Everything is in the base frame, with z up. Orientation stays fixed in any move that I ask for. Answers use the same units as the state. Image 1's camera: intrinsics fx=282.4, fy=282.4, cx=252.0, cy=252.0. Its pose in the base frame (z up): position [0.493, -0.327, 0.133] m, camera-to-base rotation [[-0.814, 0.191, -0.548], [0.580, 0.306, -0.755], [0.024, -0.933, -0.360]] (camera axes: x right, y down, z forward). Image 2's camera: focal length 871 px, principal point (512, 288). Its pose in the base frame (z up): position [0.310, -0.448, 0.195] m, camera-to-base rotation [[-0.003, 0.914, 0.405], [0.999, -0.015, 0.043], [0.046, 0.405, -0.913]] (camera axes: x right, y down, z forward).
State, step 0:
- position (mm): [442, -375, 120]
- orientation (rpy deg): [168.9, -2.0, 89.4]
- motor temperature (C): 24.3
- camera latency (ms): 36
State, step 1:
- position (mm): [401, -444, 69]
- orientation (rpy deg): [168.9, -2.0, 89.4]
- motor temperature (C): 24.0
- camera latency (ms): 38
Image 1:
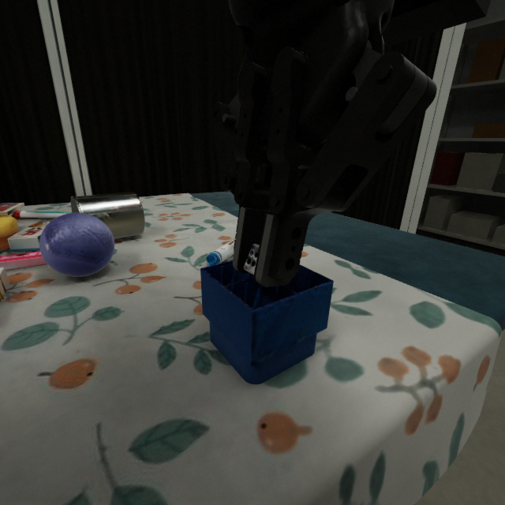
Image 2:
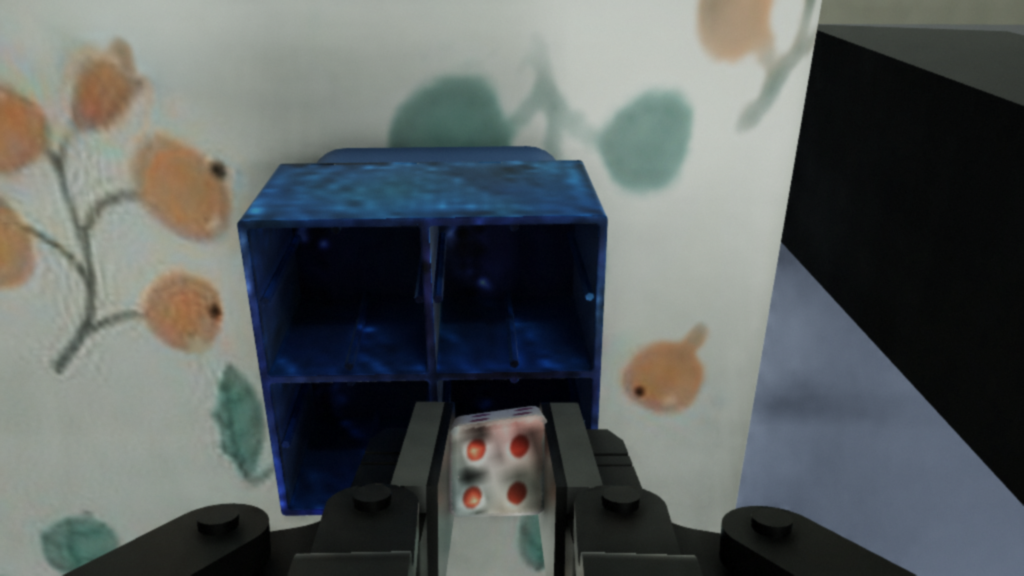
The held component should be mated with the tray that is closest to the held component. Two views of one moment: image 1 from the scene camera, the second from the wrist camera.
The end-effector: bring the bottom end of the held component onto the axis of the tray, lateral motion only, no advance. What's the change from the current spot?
[3, 3, 0]
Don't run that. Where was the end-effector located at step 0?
[442, -375, 120]
